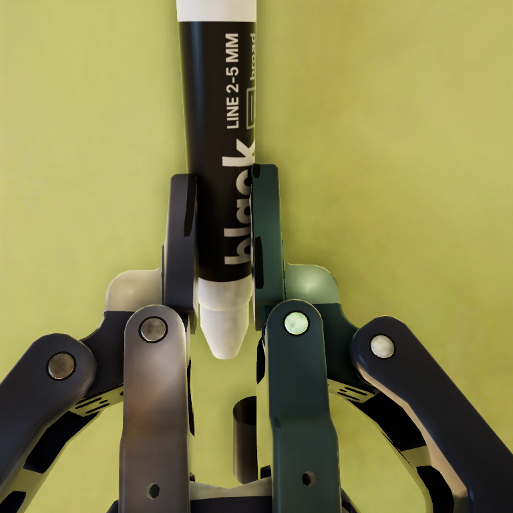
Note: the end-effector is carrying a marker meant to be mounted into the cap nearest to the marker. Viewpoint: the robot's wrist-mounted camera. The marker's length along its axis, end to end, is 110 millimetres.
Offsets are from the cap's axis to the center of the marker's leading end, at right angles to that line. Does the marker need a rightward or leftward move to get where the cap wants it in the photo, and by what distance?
Rightward, 7.9 mm
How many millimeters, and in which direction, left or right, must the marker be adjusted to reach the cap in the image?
7.9 mm, right
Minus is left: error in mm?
-7.9 mm
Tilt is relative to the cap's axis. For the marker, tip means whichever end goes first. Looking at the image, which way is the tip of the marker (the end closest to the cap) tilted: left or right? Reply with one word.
left
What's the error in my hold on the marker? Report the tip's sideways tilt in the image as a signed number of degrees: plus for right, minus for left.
-4°
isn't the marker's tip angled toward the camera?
no
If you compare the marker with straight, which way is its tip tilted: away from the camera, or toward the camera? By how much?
Away from the camera, 4 degrees
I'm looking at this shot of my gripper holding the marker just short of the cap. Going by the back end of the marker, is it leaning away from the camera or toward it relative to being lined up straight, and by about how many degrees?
Toward the camera, 4°
